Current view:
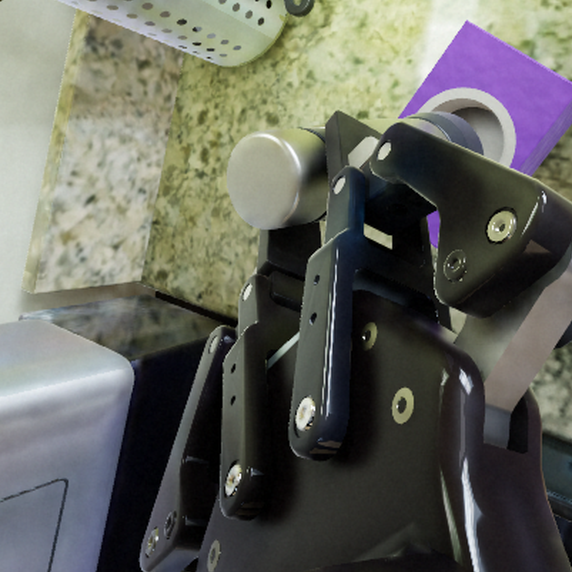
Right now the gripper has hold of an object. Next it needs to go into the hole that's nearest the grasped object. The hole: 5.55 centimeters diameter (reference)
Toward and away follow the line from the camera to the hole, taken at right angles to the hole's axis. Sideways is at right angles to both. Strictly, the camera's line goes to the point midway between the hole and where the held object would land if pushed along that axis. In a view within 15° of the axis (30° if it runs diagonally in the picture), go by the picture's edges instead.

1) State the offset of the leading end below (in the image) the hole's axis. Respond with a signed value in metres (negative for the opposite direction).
0.0132

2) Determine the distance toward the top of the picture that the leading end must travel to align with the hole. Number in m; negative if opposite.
0.0132

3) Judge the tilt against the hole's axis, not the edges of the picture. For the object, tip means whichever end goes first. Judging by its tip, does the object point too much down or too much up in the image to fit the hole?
up

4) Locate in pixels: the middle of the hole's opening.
x=458, y=142

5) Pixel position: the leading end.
x=439, y=159

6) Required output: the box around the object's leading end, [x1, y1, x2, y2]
[398, 112, 485, 205]

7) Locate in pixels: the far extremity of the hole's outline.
x=420, y=125

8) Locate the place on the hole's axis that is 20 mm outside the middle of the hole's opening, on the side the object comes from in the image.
x=448, y=137

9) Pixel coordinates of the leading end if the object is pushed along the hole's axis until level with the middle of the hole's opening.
x=456, y=165

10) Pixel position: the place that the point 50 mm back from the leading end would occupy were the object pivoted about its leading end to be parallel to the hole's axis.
x=406, y=146
